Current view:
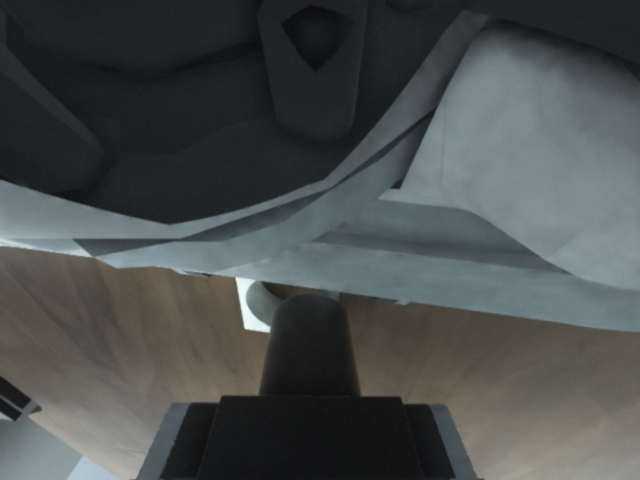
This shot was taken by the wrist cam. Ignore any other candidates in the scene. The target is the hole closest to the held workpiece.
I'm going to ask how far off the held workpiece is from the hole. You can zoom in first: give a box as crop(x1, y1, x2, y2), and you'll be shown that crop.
crop(210, 200, 490, 480)
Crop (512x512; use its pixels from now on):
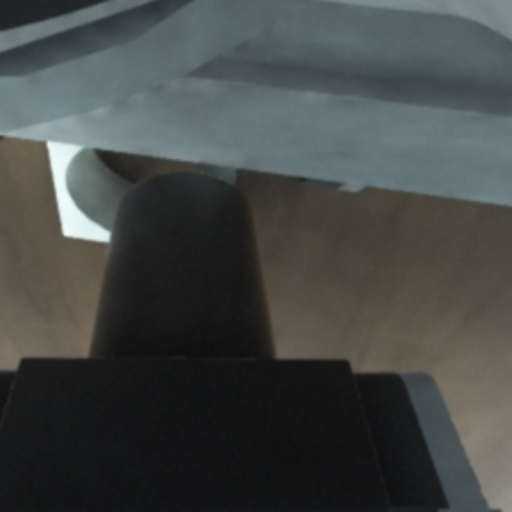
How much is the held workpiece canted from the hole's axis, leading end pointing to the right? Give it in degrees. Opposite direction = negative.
-7
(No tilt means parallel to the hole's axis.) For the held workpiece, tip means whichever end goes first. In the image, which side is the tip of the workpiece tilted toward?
Left
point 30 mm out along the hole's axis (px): [109, 304]
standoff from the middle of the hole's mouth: 6.3 mm
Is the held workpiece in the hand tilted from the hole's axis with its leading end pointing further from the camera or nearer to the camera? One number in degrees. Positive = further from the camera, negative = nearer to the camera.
9
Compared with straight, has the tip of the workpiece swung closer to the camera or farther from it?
farther
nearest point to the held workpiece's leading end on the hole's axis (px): [135, 214]
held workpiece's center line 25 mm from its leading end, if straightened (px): [165, 323]
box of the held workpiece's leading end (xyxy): [113, 170, 255, 272]
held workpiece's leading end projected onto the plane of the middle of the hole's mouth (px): [188, 205]
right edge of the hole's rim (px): [217, 213]
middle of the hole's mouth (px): [141, 195]
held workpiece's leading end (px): [184, 224]
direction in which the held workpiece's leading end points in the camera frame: [-0.02, -0.49, 0.87]
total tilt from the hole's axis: 11°
